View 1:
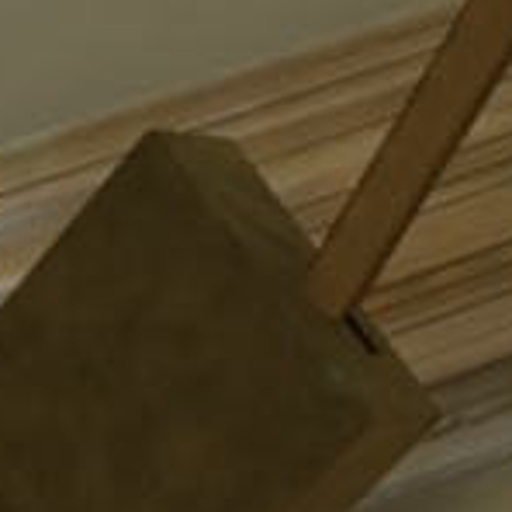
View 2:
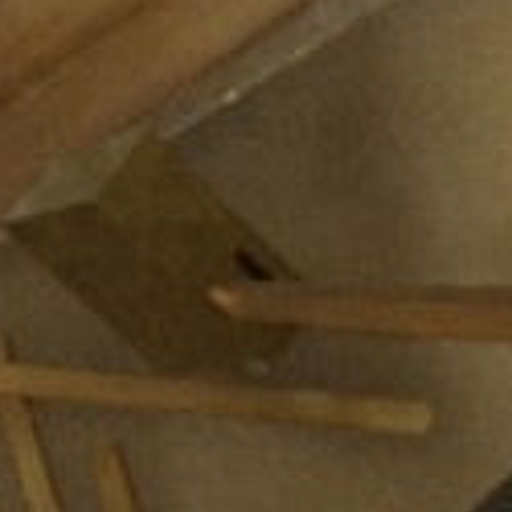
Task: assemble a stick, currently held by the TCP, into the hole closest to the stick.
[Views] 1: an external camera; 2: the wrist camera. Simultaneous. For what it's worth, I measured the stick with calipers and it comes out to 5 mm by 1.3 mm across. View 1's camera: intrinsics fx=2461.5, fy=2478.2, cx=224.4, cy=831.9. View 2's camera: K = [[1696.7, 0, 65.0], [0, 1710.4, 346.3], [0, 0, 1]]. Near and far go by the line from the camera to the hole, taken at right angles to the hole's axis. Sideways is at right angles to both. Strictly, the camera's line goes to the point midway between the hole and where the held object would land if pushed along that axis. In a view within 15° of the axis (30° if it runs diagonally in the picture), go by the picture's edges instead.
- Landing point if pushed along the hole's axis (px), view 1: (312, 316)
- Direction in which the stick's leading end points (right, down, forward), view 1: [-0.45, 0.63, 0.63]
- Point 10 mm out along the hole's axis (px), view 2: (294, 264)
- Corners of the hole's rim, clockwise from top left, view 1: (328, 299), (340, 300), (382, 355), (370, 355)

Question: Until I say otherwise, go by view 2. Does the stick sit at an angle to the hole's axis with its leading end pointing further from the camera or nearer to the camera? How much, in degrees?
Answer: 12.6° further

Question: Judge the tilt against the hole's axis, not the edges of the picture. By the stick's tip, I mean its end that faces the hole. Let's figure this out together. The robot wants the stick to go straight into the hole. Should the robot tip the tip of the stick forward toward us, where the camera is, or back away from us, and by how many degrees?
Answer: Forward toward us, 12.6 degrees.
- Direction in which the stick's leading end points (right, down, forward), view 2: [-0.16, -0.04, 0.99]
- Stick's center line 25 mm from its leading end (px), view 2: (285, 303)

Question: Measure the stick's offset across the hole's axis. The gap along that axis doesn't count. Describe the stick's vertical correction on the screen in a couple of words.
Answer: Move it up

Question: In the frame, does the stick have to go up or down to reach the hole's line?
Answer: It has to go up in the frame.
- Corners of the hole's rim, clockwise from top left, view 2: (242, 247), (275, 279), (265, 292), (232, 260)
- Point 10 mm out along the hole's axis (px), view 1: (439, 239)
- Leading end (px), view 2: (224, 299)
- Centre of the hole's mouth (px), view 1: (355, 327)
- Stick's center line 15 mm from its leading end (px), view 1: (416, 150)
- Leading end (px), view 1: (321, 306)

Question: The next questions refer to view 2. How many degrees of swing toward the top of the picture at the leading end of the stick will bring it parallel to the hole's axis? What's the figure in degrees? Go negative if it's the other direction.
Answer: -2.1

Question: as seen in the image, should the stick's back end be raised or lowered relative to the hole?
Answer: it should be raised.
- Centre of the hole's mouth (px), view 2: (253, 270)
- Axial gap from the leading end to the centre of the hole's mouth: 1.1 mm
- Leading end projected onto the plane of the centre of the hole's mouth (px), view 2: (220, 300)

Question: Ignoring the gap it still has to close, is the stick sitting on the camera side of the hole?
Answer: Yes

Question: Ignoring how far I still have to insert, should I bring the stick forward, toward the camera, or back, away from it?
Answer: I should bring it back.
